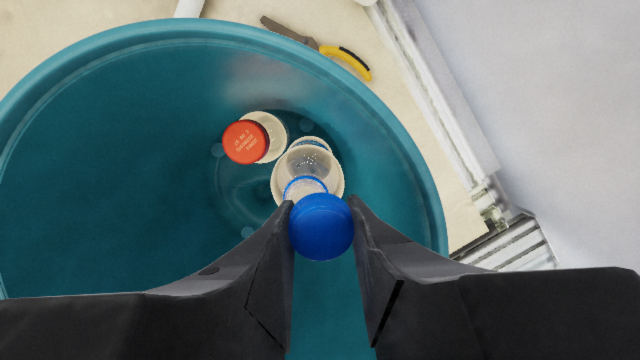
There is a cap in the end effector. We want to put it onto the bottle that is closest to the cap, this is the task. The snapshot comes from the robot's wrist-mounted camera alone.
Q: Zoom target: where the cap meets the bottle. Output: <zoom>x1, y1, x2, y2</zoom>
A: <zoom>260, 150, 380, 270</zoom>
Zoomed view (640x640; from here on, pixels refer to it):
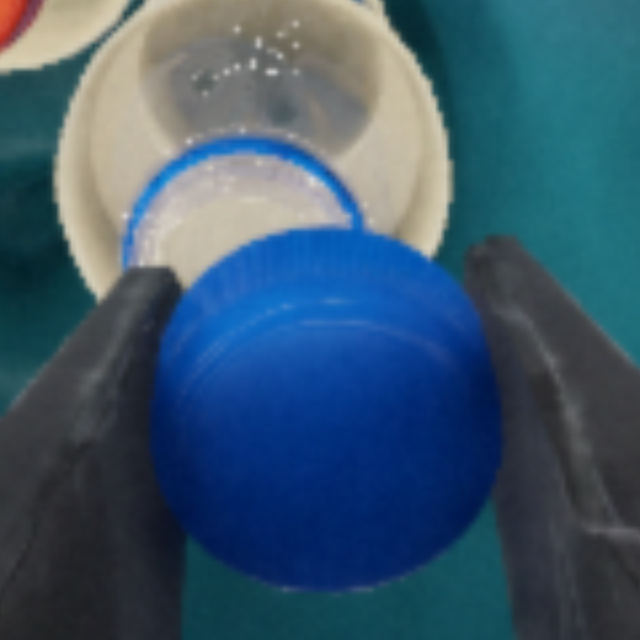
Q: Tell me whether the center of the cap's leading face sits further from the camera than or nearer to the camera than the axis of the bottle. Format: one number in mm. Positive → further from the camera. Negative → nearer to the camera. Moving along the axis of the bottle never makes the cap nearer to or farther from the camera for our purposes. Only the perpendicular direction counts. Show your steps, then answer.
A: Leading end at [324, 379], bottle at [243, 289]
Gap along the axis ≈ 35.8 mm
Pushed straight on, it lands at [315, 271]
Its miss has a component of 18.2 px nearer to the camera
Scale that way ≈ 8.36 px/mm
Offset = 18.2 / 8.36 = 2.2 mm
So: -2.2
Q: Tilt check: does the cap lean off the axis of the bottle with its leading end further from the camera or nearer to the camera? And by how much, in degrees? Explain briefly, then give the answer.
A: If it were straight, the cap would be seen about 20° from end-on
It's seen about 28° from end-on
Its rear end leans 28 - 20 = 8° further from the camera, so its leading end points nearer to the camera
So: 8 degrees nearer
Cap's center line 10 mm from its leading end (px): [327, 435]
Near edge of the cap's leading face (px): [327, 224]
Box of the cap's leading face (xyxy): [157, 224, 491, 522]
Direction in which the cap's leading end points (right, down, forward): [-0.02, -0.34, 0.94]
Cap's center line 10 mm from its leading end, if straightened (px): [327, 420]
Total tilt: 8 degrees
